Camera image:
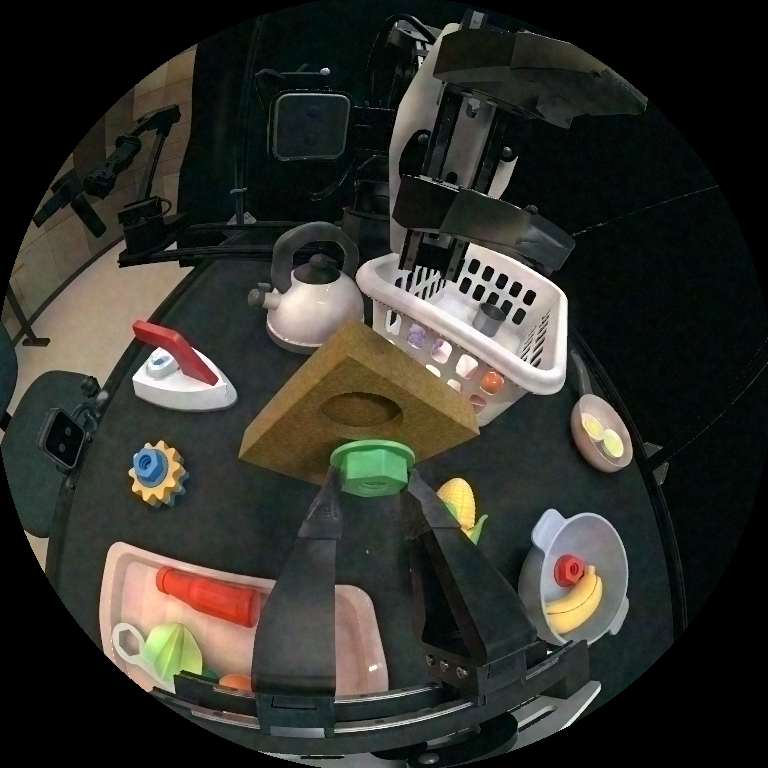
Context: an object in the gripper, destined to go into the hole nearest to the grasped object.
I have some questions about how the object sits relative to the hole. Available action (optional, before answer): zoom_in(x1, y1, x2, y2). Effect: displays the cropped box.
zoom_in(270, 350, 460, 540)
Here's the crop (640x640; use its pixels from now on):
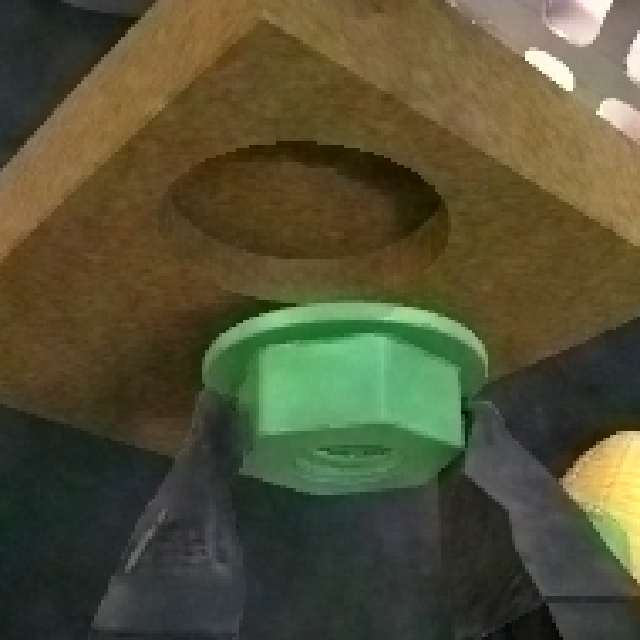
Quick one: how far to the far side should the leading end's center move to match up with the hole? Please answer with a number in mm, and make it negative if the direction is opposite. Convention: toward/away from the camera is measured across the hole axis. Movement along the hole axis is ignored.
-1
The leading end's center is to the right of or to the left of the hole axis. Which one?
Right
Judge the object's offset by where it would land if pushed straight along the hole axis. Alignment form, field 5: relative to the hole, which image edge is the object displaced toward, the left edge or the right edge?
Right edge
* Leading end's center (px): (345, 367)
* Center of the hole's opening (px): (303, 233)
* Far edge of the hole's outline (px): (305, 303)
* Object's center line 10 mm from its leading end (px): (347, 444)
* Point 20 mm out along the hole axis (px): (300, 372)
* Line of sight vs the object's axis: 65 degrees
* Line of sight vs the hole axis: 57 degrees
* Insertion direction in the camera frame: [-0.03, -0.76, 0.65]
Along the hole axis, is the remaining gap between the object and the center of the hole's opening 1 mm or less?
No
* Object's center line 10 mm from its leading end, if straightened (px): (346, 444)
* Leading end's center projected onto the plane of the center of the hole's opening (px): (344, 236)
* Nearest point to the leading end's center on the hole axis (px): (300, 365)
